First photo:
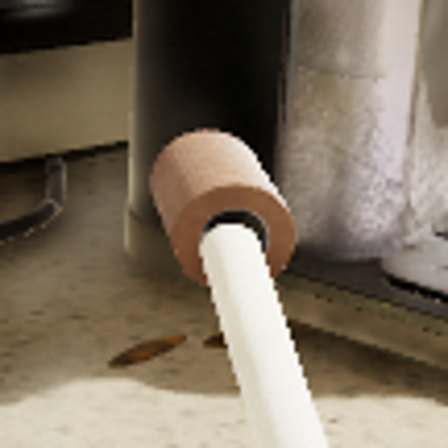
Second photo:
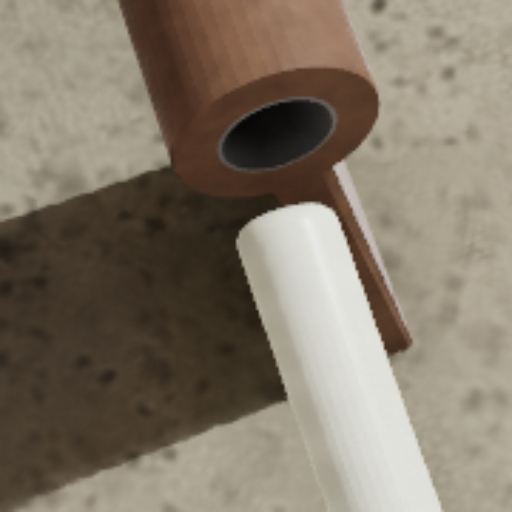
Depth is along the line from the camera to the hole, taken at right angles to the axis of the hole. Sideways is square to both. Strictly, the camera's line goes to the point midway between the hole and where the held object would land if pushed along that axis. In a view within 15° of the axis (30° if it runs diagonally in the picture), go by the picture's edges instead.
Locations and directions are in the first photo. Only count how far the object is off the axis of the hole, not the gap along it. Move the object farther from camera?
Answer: Yes

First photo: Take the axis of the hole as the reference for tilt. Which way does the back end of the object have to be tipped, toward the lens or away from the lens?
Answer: Toward the lens

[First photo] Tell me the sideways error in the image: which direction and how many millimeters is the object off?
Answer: Left, 1 mm

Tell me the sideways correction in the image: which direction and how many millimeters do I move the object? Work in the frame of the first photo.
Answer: Right, 1 mm

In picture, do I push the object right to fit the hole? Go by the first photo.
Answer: Yes
